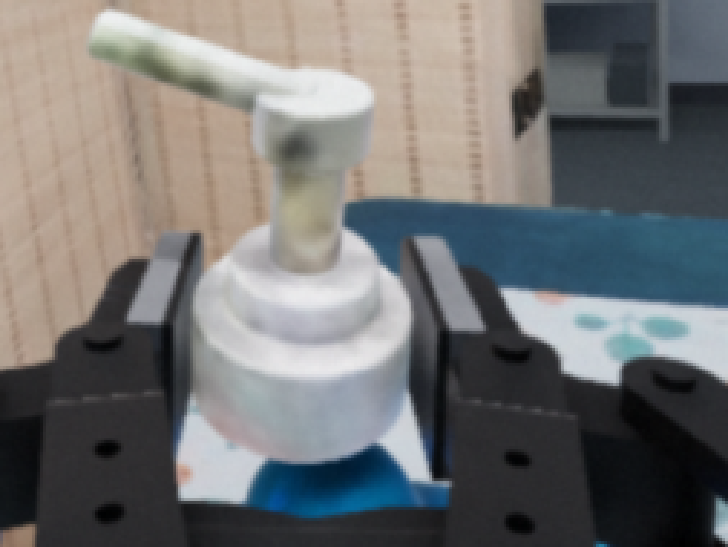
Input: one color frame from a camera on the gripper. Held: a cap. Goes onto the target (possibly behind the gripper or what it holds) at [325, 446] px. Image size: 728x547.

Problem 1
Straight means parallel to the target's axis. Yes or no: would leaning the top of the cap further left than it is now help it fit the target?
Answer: yes
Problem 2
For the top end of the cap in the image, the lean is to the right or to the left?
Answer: right
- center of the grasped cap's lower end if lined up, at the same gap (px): (321, 399)
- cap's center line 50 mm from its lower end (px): (313, 108)
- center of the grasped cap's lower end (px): (297, 381)
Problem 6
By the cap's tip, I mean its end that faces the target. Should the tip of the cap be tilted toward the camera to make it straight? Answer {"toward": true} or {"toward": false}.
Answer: {"toward": true}
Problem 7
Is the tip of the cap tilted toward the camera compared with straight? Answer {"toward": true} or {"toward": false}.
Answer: {"toward": false}
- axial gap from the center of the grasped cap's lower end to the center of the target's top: 8.6 mm
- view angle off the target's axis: 54°
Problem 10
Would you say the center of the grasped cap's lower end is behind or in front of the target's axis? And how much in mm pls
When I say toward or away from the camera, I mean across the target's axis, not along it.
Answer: behind, 5.8 mm
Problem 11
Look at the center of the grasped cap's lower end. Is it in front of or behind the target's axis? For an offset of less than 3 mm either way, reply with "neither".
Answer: behind
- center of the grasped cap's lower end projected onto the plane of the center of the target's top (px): (301, 427)
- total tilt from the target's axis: 11°
